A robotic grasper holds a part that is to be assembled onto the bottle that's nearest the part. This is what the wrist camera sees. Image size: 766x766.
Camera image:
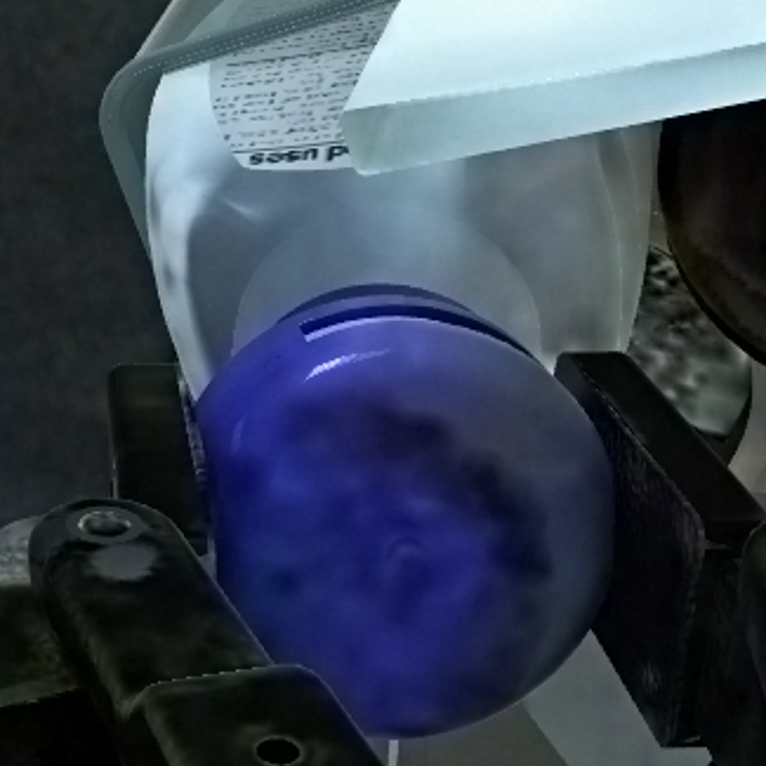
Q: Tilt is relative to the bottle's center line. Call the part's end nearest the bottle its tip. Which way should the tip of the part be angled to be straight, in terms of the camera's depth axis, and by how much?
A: Toward the camera, 11.2°
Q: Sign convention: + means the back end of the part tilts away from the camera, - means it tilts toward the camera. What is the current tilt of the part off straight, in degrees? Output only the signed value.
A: -11.2
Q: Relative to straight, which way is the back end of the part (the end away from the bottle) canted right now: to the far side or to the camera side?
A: Camera side
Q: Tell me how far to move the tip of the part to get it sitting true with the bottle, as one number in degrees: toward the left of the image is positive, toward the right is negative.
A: -12.1°
